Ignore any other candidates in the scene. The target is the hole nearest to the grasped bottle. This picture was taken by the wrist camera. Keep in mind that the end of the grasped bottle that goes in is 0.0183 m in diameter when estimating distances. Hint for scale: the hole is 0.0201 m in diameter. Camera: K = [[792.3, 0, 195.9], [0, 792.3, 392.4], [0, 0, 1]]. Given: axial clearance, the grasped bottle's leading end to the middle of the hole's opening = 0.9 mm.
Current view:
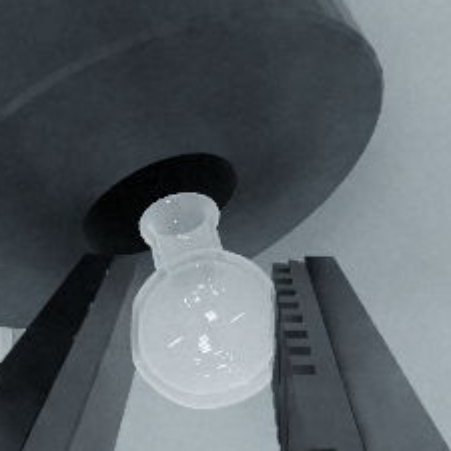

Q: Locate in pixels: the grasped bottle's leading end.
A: (177, 215)
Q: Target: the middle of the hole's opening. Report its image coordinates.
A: (161, 208)
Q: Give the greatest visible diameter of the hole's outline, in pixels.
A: 168
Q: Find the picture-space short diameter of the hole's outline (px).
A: 80
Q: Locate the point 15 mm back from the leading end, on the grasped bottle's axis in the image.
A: (205, 323)
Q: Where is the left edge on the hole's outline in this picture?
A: (85, 244)
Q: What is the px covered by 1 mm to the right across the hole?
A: 8.3
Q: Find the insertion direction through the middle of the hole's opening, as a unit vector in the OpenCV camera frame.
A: [-0.39, -0.89, 0.25]
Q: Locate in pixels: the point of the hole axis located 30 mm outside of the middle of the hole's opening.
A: (263, 432)
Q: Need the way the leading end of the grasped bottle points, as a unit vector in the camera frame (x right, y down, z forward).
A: [-0.23, -0.91, 0.35]
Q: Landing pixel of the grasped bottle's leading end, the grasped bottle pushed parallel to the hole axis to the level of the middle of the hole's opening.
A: (174, 209)
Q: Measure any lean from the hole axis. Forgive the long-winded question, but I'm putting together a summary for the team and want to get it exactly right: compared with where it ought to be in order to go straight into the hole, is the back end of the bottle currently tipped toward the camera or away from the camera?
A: Toward
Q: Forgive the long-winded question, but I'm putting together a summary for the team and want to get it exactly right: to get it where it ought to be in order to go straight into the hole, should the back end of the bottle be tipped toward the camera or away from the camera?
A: Away
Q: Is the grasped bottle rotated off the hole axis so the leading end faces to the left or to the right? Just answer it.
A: Right
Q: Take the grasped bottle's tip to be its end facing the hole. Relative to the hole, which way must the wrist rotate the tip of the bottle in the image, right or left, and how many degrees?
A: Left, 9 degrees
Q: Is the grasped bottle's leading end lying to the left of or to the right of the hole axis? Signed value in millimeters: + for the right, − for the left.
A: 1.4
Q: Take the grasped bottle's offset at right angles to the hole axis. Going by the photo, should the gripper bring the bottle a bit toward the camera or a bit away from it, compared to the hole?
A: A bit toward the camera, 1.8 mm.
